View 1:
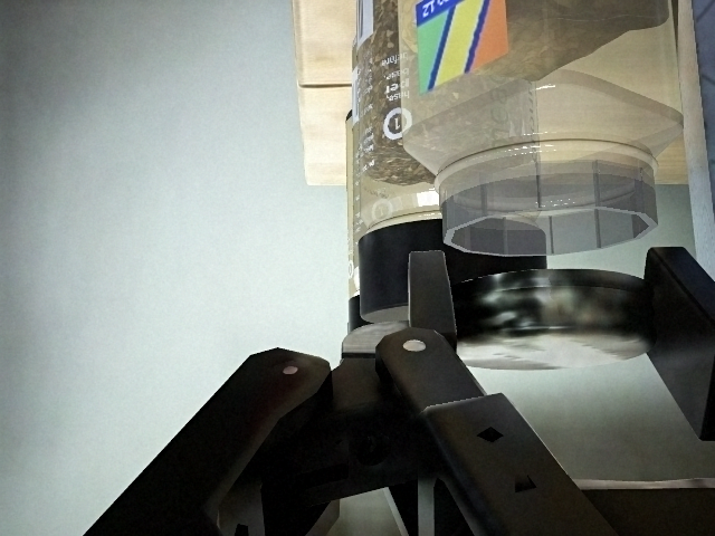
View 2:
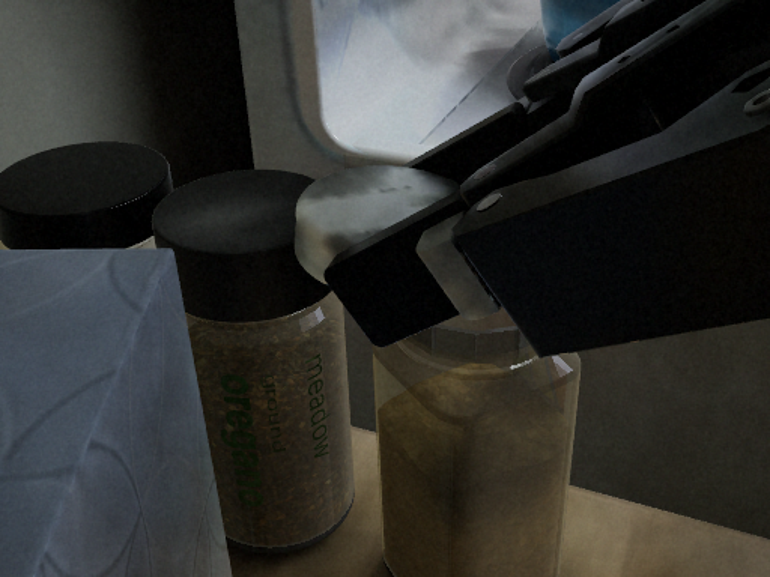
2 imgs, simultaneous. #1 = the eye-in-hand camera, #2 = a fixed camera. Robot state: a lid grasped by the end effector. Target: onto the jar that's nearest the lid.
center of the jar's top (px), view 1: (546, 234)
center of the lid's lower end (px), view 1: (541, 298)
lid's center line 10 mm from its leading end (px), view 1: (544, 345)
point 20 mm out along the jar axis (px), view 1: (553, 343)
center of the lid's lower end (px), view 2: (388, 248)
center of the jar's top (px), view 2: (476, 287)
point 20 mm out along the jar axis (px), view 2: (478, 211)
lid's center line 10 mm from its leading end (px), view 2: (391, 210)
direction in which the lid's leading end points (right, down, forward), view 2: [-0.06, 0.83, 0.55]
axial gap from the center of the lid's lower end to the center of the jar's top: 8 mm
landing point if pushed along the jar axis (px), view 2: (389, 278)
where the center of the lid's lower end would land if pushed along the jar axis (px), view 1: (538, 257)
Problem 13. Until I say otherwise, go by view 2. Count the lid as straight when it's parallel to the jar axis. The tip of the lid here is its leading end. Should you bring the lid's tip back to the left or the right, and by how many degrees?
The right, 5°
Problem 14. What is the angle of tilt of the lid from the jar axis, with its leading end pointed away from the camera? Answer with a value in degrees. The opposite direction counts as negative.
1
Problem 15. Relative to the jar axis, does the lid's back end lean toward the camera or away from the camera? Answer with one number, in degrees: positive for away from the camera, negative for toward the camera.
-1
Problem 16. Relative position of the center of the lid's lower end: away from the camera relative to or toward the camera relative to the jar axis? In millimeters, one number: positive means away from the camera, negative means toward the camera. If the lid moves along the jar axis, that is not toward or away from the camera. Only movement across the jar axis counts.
4
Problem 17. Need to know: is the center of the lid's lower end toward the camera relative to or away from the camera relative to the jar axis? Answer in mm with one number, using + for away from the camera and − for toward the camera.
4
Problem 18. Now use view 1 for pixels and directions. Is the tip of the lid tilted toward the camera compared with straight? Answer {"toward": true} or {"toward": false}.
{"toward": false}
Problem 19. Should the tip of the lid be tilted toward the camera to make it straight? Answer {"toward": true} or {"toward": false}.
{"toward": true}
